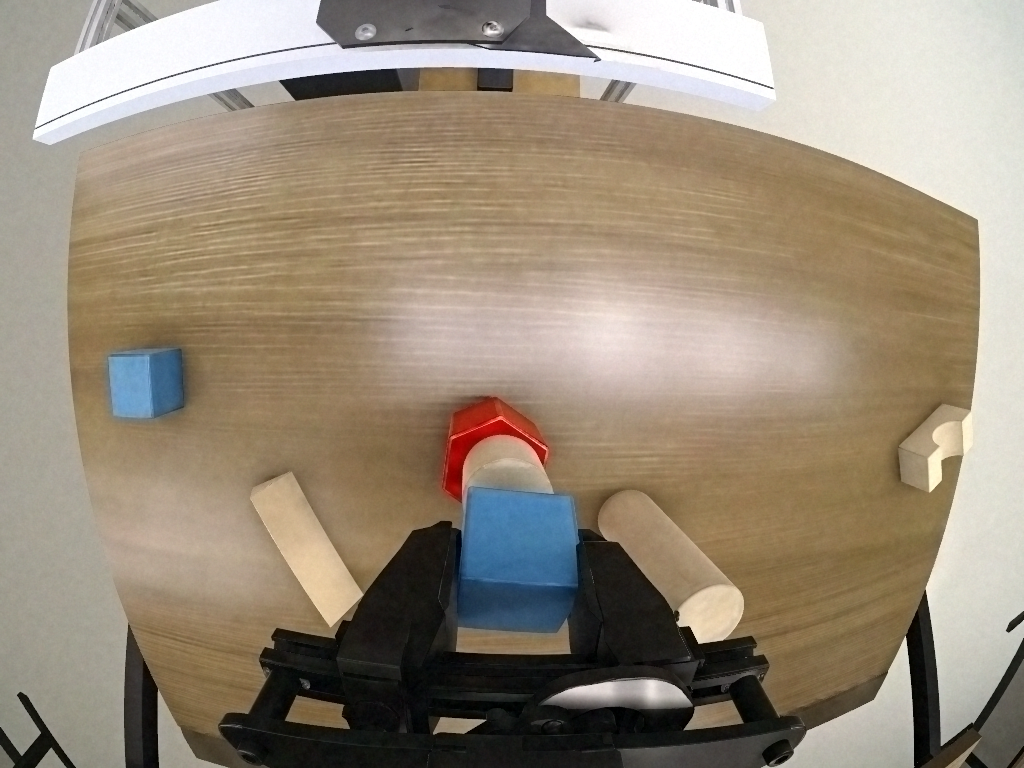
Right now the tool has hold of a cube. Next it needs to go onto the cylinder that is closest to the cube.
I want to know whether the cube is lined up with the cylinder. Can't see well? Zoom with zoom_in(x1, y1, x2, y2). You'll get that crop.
zoom_in(390, 400, 630, 640)
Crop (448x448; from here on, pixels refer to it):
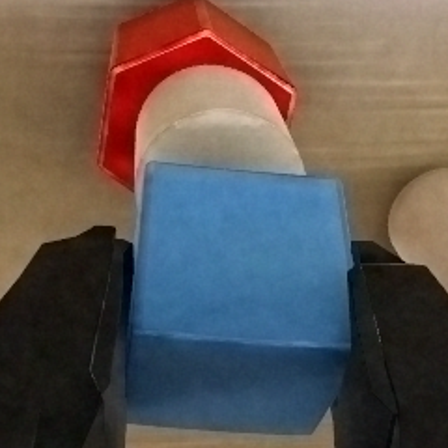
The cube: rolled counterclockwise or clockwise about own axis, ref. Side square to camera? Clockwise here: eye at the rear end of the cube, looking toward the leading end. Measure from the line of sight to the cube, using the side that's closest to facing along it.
Clockwise
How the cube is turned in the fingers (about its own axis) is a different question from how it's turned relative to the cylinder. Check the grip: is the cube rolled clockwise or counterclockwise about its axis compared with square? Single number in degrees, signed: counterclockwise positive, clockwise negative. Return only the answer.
-7
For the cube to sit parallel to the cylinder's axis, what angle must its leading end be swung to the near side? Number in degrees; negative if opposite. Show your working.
If it were straight, the cube would be seen about 26° from end-on
It's seen about 53° from end-on
Its rear end leans 53 - 26 = 27° to the far side, so its leading end points to the near side
=> -27
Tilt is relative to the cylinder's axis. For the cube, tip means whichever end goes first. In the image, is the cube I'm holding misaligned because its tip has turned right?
Yes
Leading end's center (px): [230, 225]
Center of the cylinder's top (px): [220, 191]
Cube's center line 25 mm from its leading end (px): [230, 369]
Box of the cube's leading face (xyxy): [130, 155, 345, 282]
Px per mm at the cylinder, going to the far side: 5.4
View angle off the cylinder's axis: 24°
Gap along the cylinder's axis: 14.3 mm
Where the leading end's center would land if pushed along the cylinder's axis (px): [223, 189]
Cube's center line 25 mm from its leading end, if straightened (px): [247, 309]
